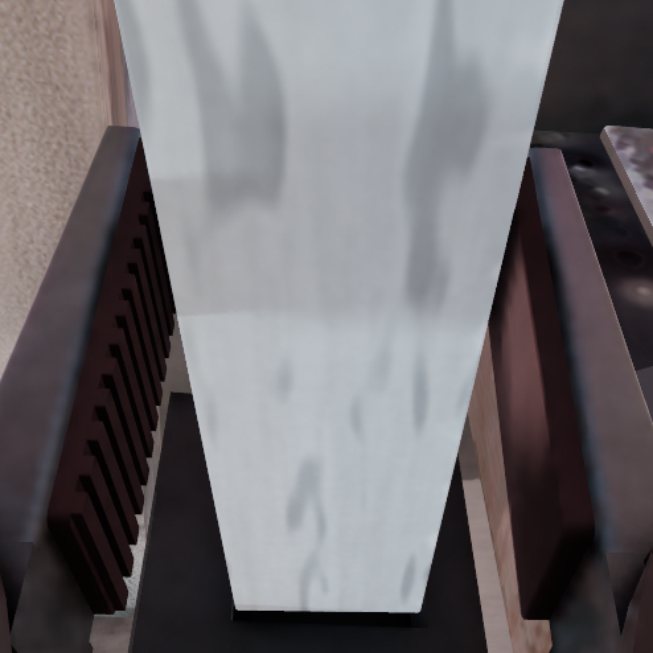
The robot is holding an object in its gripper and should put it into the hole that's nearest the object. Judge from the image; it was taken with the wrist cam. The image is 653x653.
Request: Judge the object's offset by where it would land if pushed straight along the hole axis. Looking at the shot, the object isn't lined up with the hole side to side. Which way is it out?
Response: Left
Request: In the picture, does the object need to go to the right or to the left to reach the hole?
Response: It needs to go to the right.
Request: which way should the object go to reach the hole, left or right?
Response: right
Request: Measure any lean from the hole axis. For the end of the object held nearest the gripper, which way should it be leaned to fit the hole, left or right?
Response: right
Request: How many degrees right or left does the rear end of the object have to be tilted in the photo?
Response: 4° right.
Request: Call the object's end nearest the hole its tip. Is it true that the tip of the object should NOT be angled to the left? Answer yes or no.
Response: no
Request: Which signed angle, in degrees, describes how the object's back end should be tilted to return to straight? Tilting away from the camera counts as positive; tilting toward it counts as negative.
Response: +9°
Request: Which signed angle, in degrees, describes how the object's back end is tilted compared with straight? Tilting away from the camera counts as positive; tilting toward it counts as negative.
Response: -9°
